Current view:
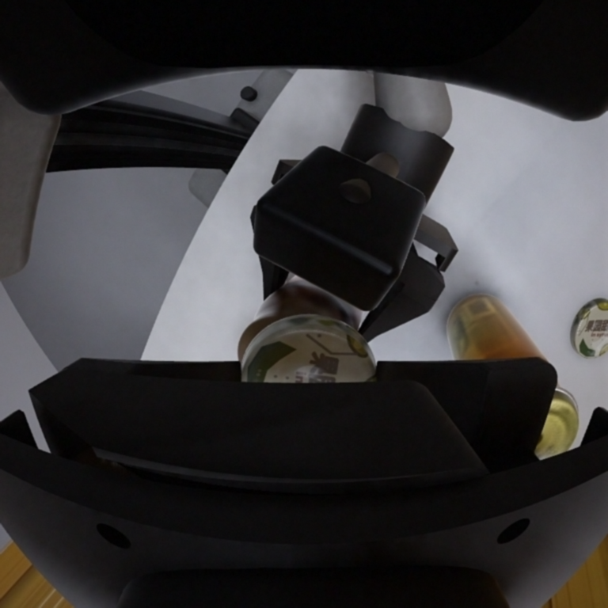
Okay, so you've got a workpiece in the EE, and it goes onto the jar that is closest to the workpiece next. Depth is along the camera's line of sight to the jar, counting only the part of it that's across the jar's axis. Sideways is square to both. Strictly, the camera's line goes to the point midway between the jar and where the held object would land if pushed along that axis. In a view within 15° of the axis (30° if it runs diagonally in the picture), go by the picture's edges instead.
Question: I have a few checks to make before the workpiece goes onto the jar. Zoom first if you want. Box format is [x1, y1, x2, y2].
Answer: [230, 200, 510, 480]
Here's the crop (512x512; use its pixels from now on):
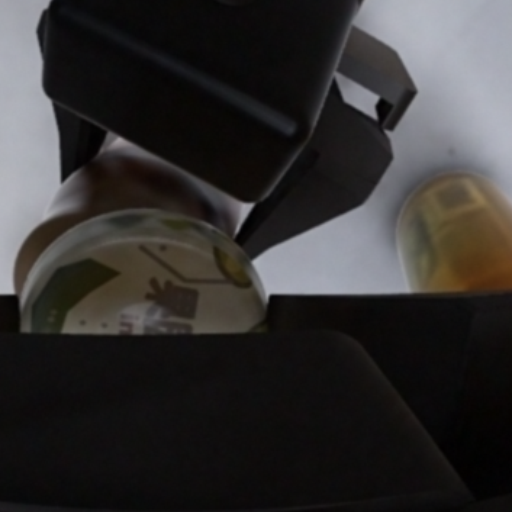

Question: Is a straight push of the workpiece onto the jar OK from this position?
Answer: Not yet. Swing the workpiece's tail end 12° left and 12° away from the camera, pivoting on its leading end. Shift the workpiece 14 mm left and 18 mm away from the camera. Then guide it straight on.
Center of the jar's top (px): (91, 306)
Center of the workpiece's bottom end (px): (143, 325)
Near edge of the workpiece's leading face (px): (203, 219)

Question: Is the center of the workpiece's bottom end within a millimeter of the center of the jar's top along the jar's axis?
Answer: No
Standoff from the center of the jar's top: 18 mm
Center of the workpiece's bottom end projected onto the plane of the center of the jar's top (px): (163, 286)
